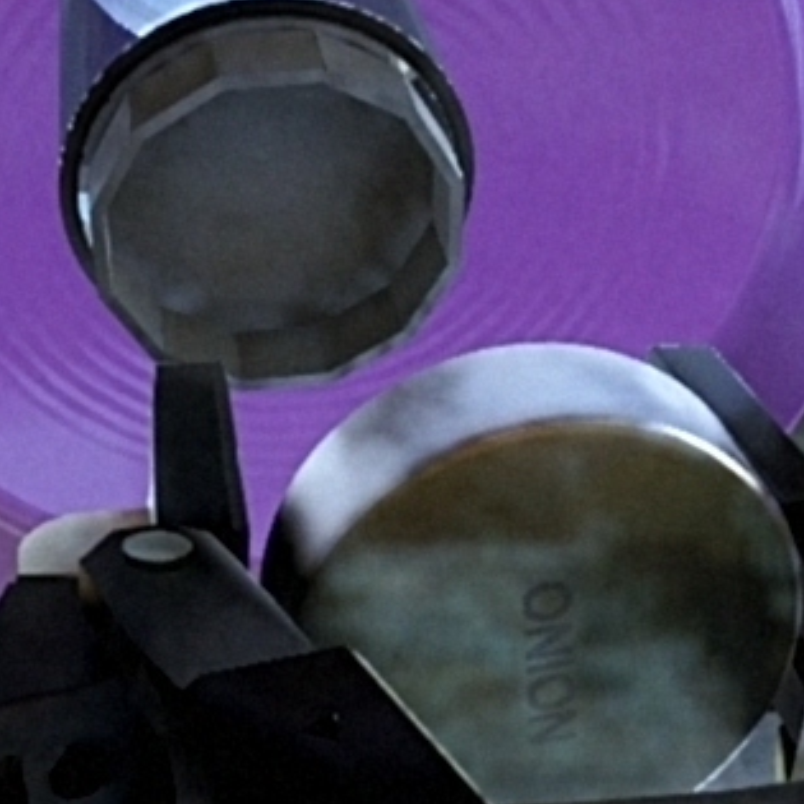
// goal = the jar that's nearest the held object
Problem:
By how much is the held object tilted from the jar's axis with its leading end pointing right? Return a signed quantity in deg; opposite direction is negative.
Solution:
-3
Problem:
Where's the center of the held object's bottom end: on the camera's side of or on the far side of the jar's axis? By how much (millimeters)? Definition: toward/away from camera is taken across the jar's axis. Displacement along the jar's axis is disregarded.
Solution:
far side, 13.8 mm
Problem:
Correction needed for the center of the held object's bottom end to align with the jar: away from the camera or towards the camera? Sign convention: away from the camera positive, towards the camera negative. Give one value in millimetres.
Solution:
-13.8
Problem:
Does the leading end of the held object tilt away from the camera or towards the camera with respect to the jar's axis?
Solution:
away
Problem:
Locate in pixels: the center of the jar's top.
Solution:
(279, 239)
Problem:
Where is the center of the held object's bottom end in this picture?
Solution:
(513, 575)
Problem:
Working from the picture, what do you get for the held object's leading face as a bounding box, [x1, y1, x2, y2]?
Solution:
[260, 343, 753, 773]
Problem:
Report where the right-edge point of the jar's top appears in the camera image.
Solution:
(464, 190)
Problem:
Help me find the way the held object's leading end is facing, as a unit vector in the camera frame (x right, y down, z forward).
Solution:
[-0.06, -0.50, 0.87]
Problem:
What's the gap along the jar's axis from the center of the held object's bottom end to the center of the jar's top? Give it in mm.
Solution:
38.4 mm
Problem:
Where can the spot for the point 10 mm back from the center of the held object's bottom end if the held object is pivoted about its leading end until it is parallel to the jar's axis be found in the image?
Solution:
(538, 660)
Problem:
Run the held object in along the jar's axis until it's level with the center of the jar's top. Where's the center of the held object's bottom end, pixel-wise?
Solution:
(433, 316)
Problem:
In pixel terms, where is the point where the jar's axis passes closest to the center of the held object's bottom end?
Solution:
(331, 495)
